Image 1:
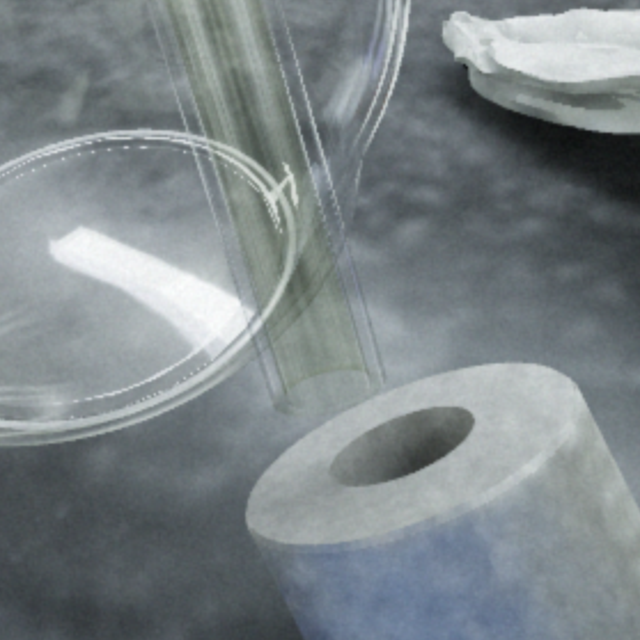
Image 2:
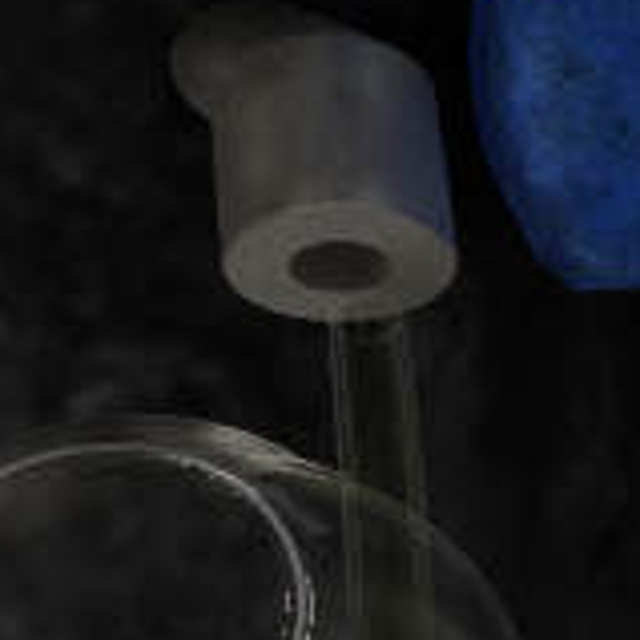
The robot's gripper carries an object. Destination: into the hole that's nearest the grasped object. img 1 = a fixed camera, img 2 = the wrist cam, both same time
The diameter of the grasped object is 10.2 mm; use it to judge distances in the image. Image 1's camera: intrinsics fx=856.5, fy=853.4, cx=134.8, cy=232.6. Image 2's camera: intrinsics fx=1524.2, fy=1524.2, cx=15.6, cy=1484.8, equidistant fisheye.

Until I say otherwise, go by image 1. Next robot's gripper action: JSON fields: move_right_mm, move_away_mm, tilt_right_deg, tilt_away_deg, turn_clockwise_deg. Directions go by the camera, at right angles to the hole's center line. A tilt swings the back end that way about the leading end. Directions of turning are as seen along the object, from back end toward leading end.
{"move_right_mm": 3.4, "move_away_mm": 1.0, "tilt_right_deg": -10, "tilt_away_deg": 8, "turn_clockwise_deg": 0}
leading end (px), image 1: (328, 391)
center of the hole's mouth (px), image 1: (399, 444)
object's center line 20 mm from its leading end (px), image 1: (264, 176)
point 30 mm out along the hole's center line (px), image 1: (247, 142)
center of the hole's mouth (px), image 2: (340, 267)
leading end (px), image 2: (366, 318)
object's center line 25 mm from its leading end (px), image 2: (379, 457)
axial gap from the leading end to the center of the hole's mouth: 7.3 mm
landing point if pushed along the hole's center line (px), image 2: (362, 275)
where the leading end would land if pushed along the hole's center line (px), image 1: (365, 464)
